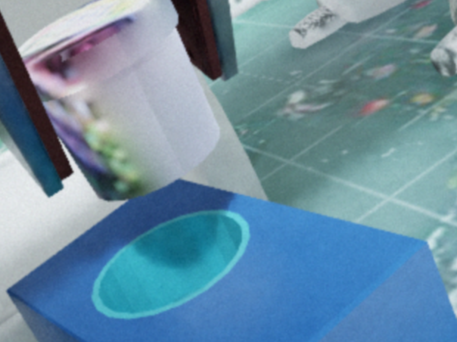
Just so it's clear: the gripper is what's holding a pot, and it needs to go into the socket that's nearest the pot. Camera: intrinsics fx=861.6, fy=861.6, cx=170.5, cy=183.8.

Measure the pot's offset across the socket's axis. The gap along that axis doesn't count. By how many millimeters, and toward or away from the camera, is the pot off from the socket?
7.0 mm away from the camera.
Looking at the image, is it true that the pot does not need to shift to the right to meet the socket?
Yes
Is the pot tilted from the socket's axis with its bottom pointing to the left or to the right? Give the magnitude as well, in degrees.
1.2° right
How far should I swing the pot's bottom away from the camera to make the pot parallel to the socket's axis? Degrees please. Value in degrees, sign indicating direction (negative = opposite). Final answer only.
-0.4
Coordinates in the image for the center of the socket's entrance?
(169,260)
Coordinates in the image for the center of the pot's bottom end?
(156,159)
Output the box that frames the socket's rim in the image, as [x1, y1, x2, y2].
[99, 214, 242, 313]
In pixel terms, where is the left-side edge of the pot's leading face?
(94,193)
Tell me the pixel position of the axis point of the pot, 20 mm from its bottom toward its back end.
(110,73)
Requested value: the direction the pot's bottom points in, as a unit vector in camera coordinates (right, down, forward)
[0.43, 0.81, 0.40]
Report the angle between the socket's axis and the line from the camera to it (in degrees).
62.5
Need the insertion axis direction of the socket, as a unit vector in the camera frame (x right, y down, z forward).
[0.42, 0.82, 0.39]
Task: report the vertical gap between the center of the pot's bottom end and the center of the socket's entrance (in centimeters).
1.79
